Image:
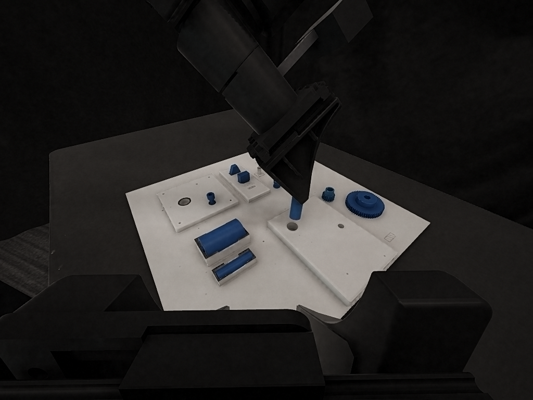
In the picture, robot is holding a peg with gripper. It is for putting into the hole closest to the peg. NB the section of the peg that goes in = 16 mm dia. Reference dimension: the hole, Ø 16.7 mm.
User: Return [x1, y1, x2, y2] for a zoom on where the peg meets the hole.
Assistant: [250, 160, 350, 260]
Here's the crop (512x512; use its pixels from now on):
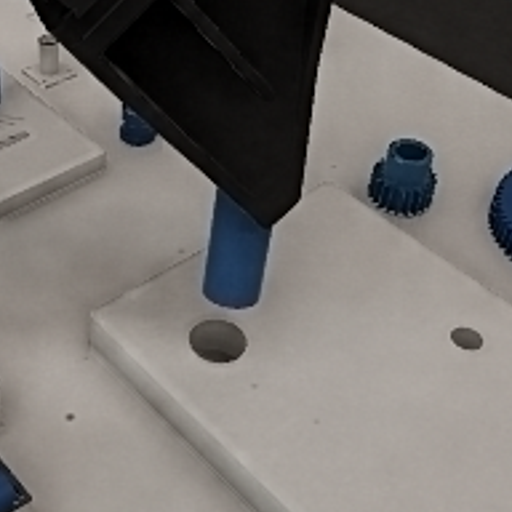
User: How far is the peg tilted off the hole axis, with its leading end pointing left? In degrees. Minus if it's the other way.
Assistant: 1
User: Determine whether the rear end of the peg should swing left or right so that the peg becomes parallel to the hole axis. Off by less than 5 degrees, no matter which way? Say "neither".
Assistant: neither
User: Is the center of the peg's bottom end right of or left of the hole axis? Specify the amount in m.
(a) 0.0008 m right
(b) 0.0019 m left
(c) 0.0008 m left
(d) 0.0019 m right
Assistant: d
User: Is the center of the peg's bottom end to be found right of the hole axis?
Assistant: yes
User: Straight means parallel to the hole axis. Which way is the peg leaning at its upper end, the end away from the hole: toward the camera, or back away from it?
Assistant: Back away from it
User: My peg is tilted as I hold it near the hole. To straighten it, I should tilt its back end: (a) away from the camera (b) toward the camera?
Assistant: b
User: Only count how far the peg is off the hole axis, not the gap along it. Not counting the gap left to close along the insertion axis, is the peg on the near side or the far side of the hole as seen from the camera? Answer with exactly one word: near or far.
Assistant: near
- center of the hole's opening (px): (217, 340)
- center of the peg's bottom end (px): (230, 294)
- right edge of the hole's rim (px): (246, 344)
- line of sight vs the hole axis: 42 degrees
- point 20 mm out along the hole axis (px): (223, 292)
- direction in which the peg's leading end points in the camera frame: [-0.07, 0.90, 0.42]
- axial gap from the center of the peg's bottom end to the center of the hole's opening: 0.0244 m
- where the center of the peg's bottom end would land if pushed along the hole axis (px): (222, 353)
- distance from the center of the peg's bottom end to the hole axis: 0.0051 m
